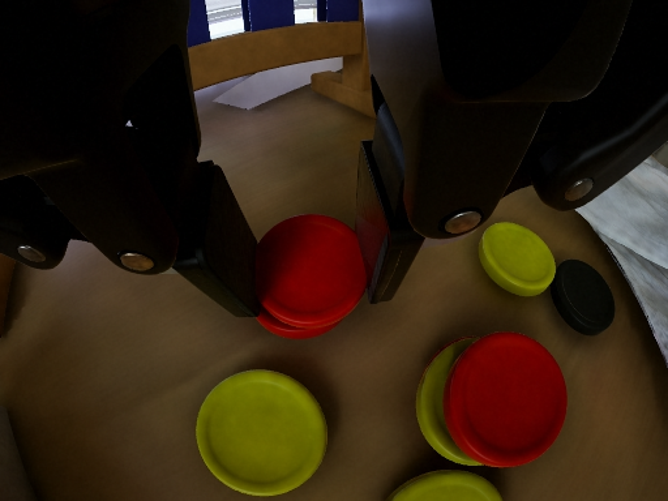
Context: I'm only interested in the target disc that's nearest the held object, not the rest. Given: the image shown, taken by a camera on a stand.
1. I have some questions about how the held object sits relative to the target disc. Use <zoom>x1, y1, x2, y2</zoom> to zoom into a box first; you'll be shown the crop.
<zoom>190, 150, 410, 370</zoom>
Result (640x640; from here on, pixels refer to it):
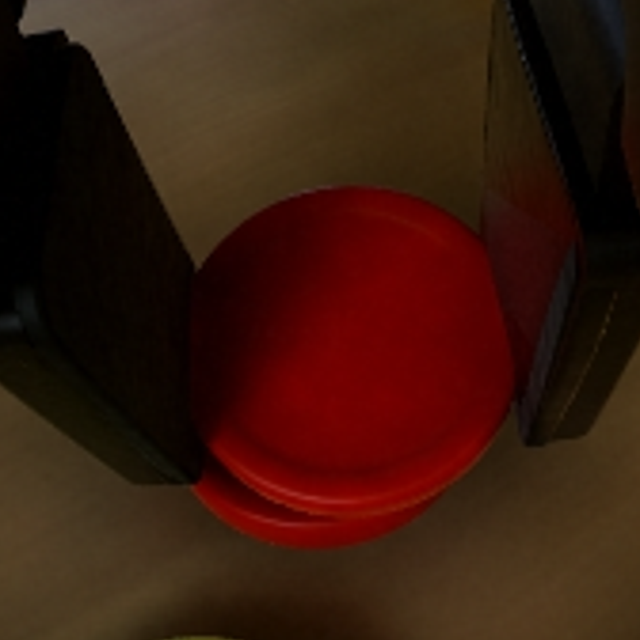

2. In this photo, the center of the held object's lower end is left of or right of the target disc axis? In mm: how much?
4 mm right

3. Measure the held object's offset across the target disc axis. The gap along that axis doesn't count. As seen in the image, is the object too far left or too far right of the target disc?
Too far right

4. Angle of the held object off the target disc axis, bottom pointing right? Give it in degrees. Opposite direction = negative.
3

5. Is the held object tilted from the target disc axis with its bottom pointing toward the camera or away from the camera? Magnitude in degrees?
16° away

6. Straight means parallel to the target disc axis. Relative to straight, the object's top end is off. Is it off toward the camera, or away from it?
toward
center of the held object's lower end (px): (350, 354)
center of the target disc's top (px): (317, 382)
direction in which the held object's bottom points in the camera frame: [0.01, 0.42, 0.91]
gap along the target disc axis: 4 mm
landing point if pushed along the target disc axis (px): (353, 379)
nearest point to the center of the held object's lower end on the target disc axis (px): (312, 357)
